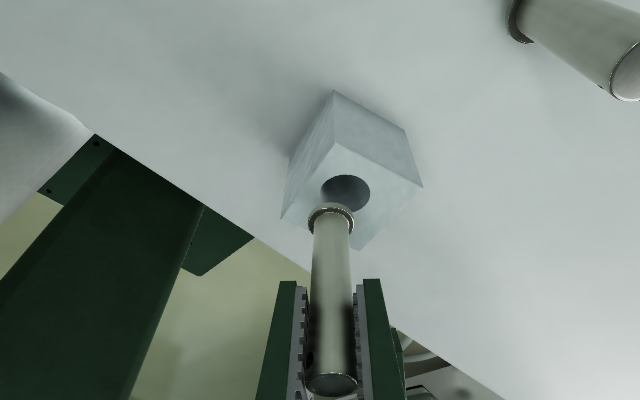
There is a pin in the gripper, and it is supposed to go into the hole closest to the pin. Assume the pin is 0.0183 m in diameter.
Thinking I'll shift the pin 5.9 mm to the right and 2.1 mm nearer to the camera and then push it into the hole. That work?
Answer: Not yet. Tilt the pin's back end 3.3° further from the camera, pivoting on its leading end. Then make that move, and slide it straight in.
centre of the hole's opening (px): (344, 194)
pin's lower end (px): (331, 219)
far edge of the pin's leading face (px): (332, 236)
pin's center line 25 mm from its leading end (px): (331, 267)
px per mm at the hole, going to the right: 2.4
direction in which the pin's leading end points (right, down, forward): [0.03, -0.61, 0.79]
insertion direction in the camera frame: [0.02, -0.66, 0.75]

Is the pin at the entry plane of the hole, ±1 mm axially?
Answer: no
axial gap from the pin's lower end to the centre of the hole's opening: 12.5 mm
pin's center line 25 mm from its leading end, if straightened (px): (331, 270)
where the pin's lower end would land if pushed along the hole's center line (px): (330, 199)
